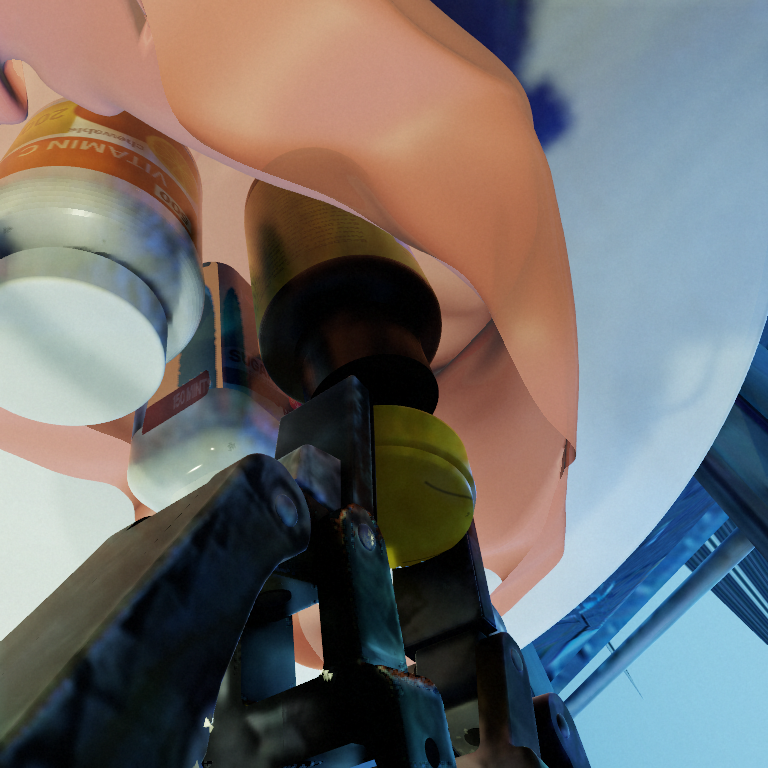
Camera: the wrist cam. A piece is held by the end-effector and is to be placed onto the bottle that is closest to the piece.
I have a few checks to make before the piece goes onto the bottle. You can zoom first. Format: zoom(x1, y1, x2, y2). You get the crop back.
zoom(260, 220, 570, 530)
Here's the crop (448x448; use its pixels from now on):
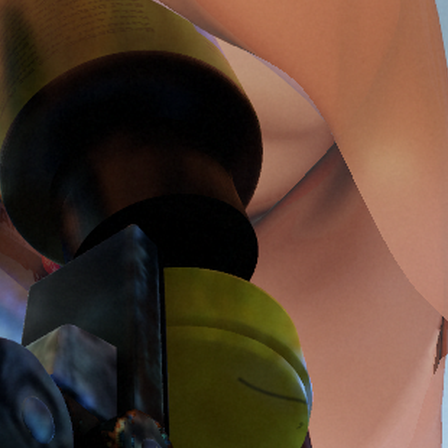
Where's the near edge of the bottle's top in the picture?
(144, 198)
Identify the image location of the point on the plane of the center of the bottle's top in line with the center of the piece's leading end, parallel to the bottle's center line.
(166, 320)
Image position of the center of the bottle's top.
(165, 270)
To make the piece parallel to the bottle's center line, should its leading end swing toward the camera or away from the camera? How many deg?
Toward, 6 deg
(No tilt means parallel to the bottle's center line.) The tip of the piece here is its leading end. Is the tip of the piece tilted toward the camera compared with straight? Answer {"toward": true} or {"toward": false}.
{"toward": false}
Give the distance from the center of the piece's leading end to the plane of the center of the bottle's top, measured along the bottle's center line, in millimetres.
9.1 mm
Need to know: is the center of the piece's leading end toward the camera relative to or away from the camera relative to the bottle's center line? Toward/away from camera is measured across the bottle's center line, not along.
Away
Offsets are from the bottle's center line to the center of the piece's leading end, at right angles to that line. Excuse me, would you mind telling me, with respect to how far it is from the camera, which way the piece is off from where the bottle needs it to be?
Too far from the camera
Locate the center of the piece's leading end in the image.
(179, 359)
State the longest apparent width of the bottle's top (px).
194 px
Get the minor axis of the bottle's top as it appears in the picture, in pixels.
136 px
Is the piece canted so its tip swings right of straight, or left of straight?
Right
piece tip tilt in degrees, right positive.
11
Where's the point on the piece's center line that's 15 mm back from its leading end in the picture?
(181, 432)
